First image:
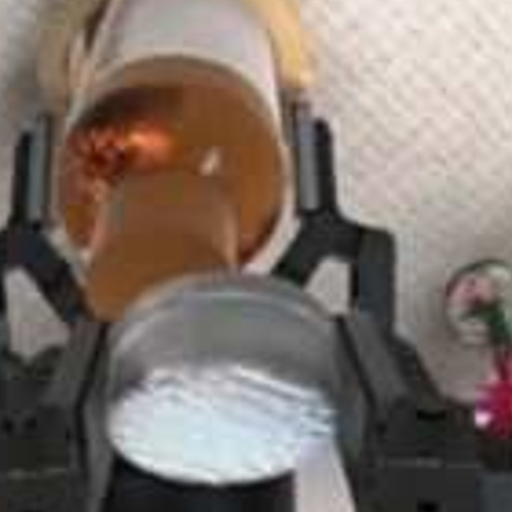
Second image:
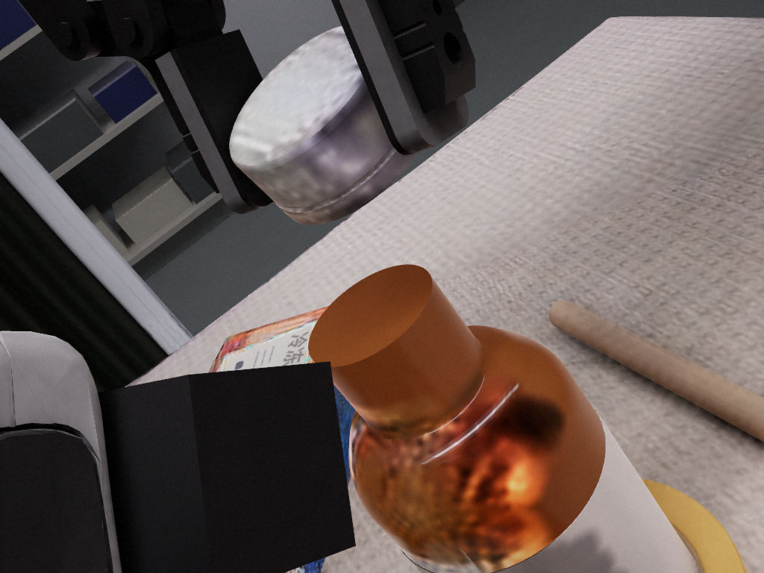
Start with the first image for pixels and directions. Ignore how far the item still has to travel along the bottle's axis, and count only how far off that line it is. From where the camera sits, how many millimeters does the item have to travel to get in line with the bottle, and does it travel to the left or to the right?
13 mm, to the left
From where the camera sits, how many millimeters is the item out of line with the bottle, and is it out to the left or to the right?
13 mm, to the right
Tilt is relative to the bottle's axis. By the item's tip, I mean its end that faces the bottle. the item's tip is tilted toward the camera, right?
yes
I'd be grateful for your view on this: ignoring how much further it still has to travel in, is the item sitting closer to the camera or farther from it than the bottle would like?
closer
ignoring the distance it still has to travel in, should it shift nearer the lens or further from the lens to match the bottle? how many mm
further from the lens, 14 mm
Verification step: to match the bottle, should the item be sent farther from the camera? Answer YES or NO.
YES
